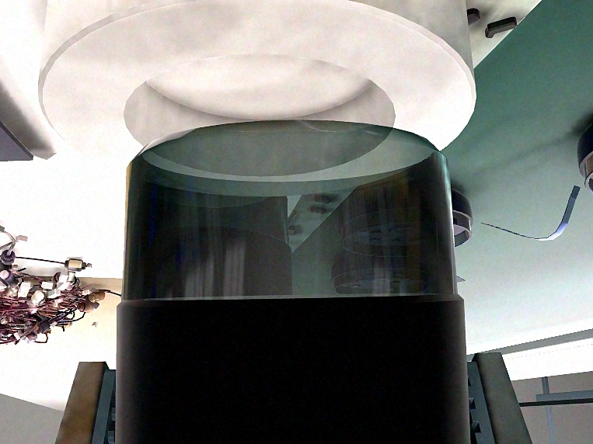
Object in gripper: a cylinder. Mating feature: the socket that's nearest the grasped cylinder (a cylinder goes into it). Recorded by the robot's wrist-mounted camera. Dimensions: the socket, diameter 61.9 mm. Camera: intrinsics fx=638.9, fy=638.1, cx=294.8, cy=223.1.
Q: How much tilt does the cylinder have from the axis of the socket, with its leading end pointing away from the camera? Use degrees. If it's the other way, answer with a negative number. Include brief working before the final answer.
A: If it were straight, the cylinder would be seen about 67° from end-on
It's seen about 78° from end-on
Its rear end leans 78 - 67 = 11° farther from the camera, so its leading end points closer to the camera
So: -11
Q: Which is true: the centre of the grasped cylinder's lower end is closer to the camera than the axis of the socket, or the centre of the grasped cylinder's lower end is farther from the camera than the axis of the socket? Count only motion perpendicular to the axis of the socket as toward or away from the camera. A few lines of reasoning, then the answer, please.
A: Leading end at (288, 157), socket at (261, 127)
Gap along the axis ≈ 18.3 mm
Pushed straight in, it lands at (286, 72)
Its miss has a component of 54.6 px closer to the camera
Scale that way ≈ 2.24 px/mm
Offset = 54.6 / 2.24 = 24.4 mm
So: closer
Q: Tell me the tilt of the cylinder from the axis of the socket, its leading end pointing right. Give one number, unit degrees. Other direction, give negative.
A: 0
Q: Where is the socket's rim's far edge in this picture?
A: (263, 176)
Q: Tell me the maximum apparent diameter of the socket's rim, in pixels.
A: 271
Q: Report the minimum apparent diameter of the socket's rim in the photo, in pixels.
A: 122
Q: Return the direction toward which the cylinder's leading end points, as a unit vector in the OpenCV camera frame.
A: [-0.02, -0.99, 0.10]
